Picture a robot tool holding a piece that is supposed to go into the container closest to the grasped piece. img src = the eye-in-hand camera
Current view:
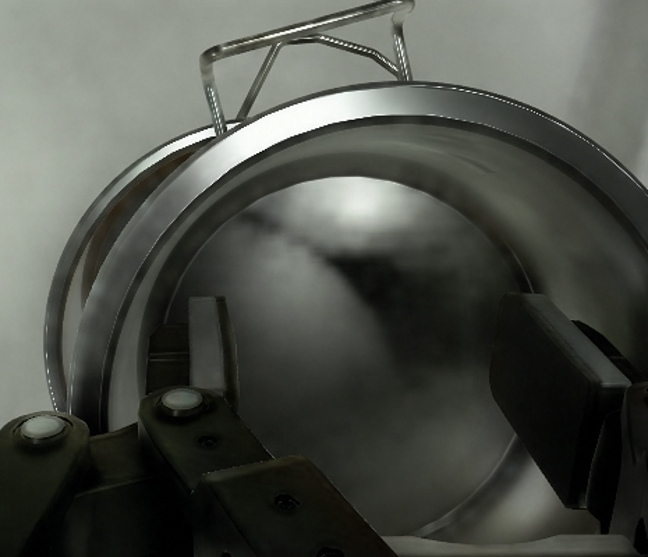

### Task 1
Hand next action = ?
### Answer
Tilt the piece's rear end 3° to the right and 3° toward the bottom of the picture, pivoting on its leading end. Move the piece 13.5 mm to the left and 1.6 mm toward the top of the picture. Then push it straight in.
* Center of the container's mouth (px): (271, 345)
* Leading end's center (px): (345, 362)
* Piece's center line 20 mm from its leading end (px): (365, 383)
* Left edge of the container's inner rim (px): (59, 349)
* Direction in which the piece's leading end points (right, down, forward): [-0.02, -0.09, 1.00]
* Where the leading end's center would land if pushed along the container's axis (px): (334, 351)
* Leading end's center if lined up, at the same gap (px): (279, 356)
